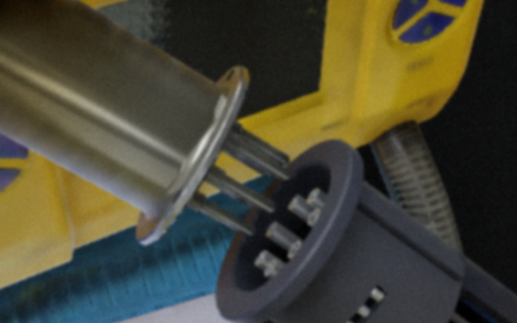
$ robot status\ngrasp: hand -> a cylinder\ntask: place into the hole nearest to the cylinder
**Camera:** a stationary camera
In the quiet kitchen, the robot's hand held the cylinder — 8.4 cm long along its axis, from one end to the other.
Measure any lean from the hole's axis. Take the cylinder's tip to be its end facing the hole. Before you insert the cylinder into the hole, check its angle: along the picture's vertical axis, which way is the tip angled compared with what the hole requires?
Up
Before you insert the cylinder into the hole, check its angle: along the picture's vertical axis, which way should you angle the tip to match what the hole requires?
Down
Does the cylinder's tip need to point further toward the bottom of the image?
Yes
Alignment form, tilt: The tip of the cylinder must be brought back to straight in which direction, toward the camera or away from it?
The tip must be brought back 3° away from the camera.
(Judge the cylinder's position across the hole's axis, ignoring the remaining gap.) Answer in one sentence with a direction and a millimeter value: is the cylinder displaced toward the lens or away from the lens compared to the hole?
It is displaced 6.4 mm away from the lens.
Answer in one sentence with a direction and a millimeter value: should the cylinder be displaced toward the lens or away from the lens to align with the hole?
It should be displaced 6.4 mm toward the lens.
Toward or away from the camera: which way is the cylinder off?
Away from the camera
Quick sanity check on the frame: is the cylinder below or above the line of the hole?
Above
